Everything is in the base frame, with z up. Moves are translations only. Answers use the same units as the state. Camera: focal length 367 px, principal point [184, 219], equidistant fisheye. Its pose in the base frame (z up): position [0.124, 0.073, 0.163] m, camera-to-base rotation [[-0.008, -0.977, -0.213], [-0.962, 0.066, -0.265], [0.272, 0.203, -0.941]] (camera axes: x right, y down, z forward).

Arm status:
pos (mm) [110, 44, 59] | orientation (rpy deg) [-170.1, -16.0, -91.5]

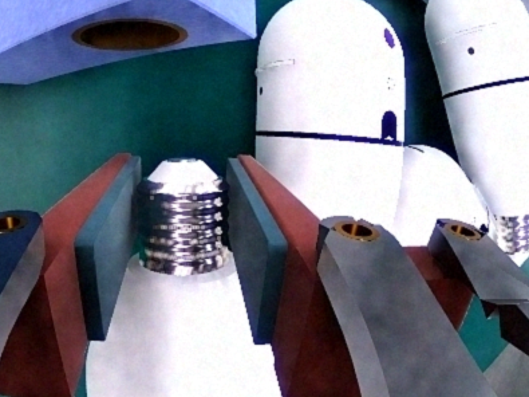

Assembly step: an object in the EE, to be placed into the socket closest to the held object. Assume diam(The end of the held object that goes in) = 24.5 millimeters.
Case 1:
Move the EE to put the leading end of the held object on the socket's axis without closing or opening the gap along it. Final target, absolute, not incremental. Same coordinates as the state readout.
[110, 58, 59]
